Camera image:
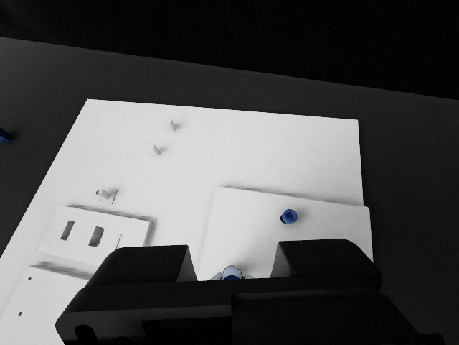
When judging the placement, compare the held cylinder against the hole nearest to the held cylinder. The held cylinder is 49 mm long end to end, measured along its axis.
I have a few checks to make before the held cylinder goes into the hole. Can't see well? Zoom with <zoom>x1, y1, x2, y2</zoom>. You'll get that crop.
<zoom>180, 220, 280, 320</zoom>
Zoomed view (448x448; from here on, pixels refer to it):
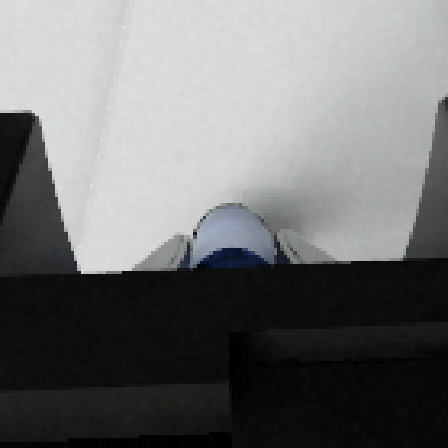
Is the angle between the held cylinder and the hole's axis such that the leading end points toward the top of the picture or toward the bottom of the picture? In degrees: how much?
Up, 2°
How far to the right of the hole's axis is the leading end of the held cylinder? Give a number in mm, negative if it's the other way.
0.5
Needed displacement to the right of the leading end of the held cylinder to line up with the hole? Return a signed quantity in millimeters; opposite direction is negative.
-0.5
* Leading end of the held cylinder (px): [233, 249]
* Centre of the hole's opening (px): [231, 249]
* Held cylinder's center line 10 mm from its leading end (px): [233, 259]
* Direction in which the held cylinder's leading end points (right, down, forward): [0.01, 0.33, 0.94]
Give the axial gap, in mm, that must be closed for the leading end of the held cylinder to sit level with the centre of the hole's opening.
Unclear when looking along the axis: roughly 0 to 9 mm. A look from the side would settle it.
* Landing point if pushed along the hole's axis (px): [233, 249]
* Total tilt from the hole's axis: 6°
